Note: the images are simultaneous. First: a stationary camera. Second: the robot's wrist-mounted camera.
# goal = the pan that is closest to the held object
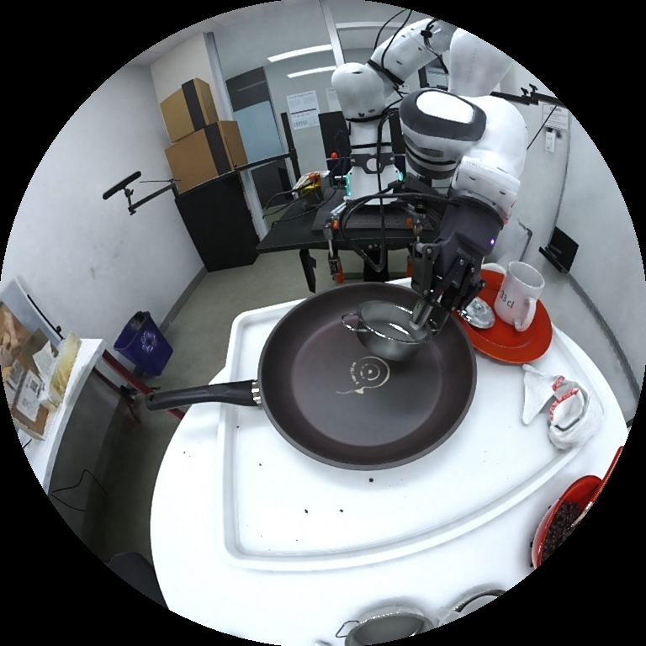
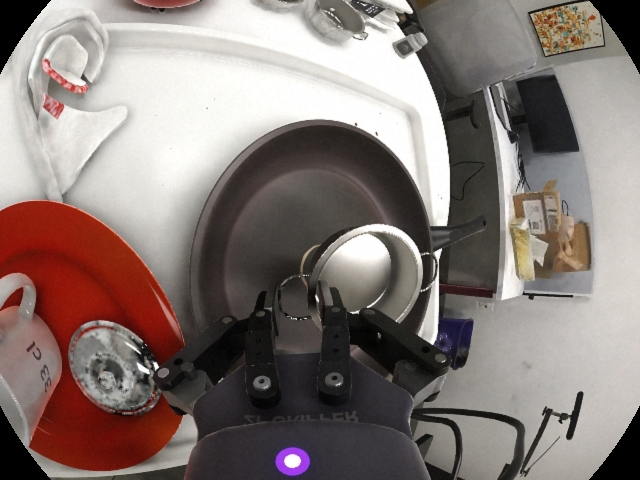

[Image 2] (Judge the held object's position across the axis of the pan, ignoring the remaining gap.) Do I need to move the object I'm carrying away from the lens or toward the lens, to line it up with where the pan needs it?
I need to move it away from the lens.
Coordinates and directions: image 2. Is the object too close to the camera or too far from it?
Too close
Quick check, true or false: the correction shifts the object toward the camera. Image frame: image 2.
False
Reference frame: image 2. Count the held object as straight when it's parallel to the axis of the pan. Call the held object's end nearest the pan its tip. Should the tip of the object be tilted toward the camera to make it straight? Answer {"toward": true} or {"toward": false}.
{"toward": true}
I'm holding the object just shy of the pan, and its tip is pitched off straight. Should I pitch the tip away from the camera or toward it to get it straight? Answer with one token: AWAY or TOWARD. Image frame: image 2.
TOWARD
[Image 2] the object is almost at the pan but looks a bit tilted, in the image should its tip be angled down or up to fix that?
its tip should be angled down.
